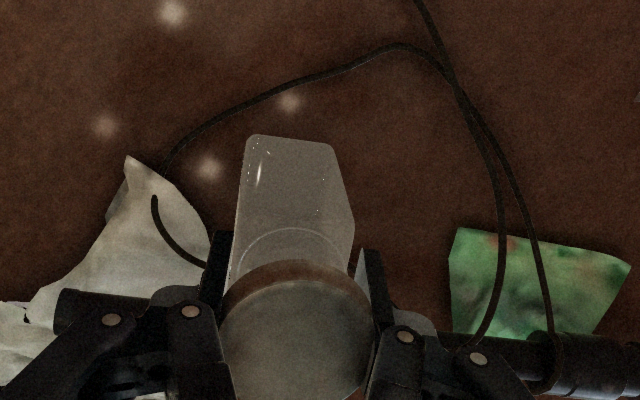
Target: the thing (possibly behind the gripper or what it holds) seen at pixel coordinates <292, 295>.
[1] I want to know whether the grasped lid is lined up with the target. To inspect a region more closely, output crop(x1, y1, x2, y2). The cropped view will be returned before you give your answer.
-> crop(150, 130, 420, 400)
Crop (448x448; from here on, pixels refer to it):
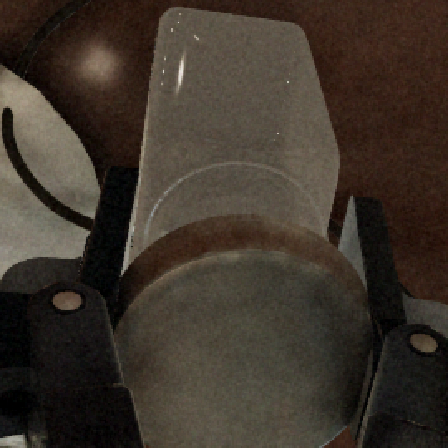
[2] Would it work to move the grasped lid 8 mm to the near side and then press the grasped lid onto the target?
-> No. That move goes the wrong way. Move the grasped lid 8 mm to the far side. Then guide it straight on.
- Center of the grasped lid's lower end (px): [239, 329]
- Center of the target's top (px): [237, 274]
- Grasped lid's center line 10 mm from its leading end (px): [240, 365]
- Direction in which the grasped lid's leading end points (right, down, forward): [-0.06, -0.40, 0.91]
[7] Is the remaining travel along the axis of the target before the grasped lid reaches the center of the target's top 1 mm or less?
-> No
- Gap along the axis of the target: 30 mm
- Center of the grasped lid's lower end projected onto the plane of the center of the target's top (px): [237, 240]
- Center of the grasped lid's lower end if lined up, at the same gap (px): [238, 366]
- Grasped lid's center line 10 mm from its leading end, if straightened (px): [240, 365]
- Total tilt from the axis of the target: 0°
